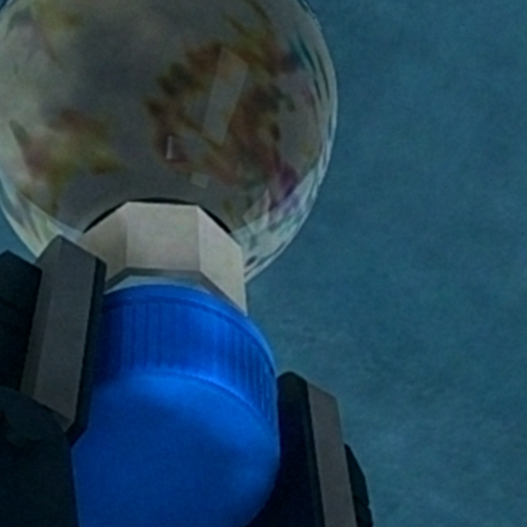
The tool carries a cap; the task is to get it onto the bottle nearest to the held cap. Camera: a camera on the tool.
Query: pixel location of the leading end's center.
(157, 382)

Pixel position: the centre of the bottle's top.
(157, 336)

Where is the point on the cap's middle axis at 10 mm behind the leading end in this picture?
(157, 430)

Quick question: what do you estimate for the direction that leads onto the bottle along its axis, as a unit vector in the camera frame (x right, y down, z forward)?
[-0.02, -0.67, 0.75]

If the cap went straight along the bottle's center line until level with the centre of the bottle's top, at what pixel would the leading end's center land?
(157, 327)

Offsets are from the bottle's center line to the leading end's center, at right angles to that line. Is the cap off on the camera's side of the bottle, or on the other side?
the camera's side

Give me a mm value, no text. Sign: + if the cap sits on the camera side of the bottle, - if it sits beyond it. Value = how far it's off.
1.6

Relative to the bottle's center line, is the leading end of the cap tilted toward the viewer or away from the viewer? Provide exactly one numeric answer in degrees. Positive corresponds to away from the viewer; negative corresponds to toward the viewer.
6
